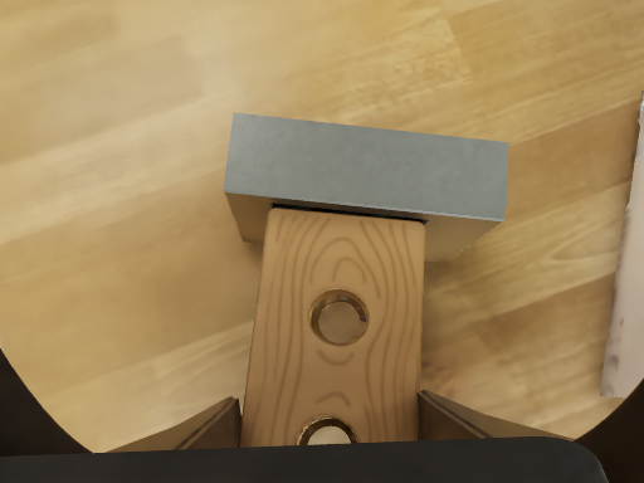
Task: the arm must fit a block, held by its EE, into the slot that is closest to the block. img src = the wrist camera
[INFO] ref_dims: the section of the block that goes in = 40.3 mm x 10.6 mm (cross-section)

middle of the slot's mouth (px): (348, 216)
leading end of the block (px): (346, 217)
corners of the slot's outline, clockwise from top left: (270, 202), (429, 219), (421, 229), (271, 213)
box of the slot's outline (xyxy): [270, 202, 429, 229]
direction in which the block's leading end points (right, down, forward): [0.09, -0.94, 0.33]

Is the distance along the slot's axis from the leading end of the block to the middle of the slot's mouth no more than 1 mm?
yes
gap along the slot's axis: 1 mm
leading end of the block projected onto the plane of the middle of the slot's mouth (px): (346, 213)

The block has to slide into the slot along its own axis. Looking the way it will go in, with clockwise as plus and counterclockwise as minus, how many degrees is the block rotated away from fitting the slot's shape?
-4°

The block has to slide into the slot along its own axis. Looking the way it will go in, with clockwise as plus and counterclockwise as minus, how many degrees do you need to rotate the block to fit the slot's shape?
+4°

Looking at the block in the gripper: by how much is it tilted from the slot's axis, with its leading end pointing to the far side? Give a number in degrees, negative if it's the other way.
7

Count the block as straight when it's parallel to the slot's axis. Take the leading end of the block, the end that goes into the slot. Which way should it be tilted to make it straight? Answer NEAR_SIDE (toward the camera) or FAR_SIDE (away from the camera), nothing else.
NEAR_SIDE

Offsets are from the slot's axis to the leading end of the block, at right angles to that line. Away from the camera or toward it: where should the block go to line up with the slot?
Away from it
